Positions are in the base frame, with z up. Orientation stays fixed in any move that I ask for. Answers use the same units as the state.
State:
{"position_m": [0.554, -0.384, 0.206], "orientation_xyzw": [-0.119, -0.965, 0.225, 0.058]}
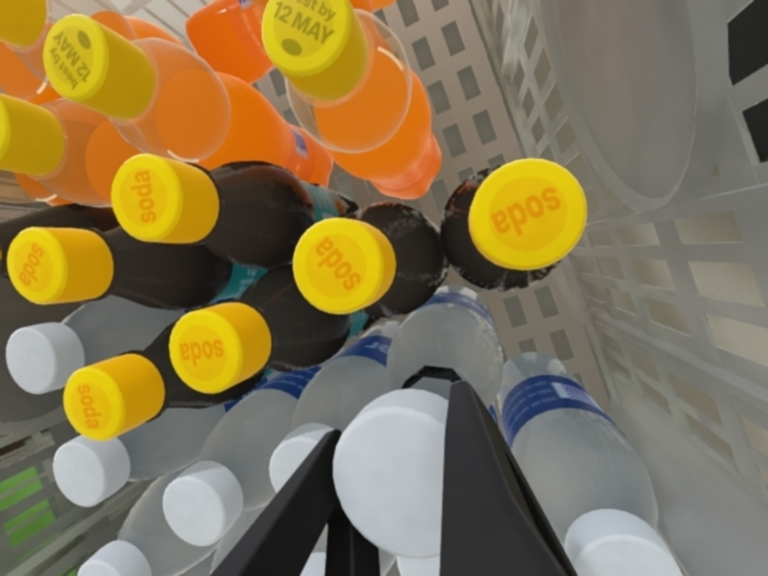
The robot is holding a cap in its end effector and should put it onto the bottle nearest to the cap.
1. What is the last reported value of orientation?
[-0.119, -0.965, 0.225, 0.058]
